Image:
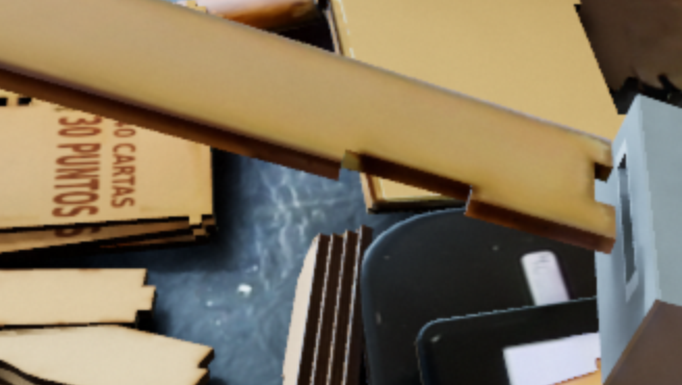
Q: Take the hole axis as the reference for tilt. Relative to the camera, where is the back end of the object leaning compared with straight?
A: Away from the camera
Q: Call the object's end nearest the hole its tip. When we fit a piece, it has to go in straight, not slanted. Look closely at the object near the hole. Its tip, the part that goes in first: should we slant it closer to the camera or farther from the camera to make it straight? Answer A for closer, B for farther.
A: B
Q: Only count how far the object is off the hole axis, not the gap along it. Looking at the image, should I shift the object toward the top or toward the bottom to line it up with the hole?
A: Shift it toward the bottom of the image.
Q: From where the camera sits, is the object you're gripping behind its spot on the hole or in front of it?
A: In front
